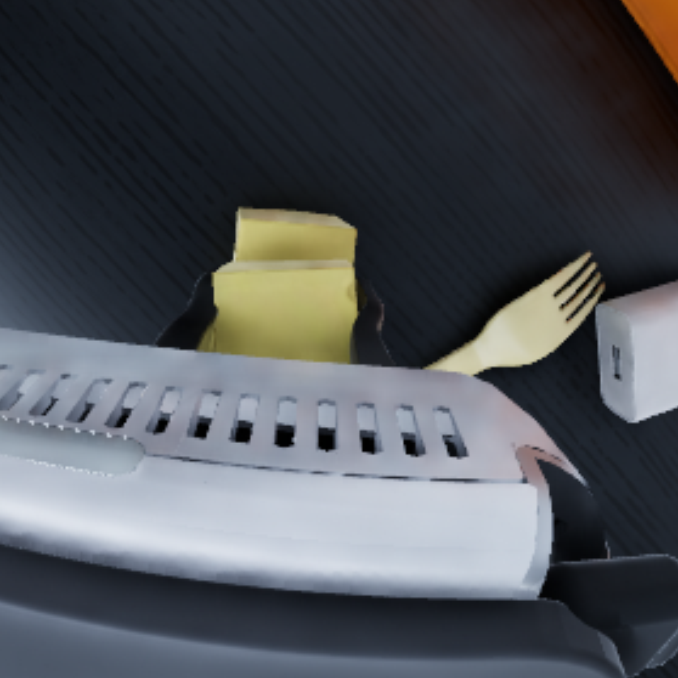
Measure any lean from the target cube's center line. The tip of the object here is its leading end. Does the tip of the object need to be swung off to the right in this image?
No.
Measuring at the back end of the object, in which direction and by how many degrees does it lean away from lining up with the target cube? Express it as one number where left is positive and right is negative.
+5.3°
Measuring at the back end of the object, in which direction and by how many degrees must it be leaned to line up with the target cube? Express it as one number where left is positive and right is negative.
-5.3°
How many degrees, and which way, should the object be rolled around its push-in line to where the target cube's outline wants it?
7.5° clockwise.
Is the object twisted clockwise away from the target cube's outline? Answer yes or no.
No
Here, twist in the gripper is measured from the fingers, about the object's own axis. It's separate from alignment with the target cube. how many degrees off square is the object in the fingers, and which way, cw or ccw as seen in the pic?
7.0° ccw
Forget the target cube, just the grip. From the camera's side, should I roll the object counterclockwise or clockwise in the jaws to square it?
clockwise
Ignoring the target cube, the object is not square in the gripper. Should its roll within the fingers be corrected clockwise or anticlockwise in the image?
Clockwise
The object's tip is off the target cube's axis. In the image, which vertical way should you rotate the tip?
Up
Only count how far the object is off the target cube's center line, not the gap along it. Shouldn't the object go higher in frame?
Yes
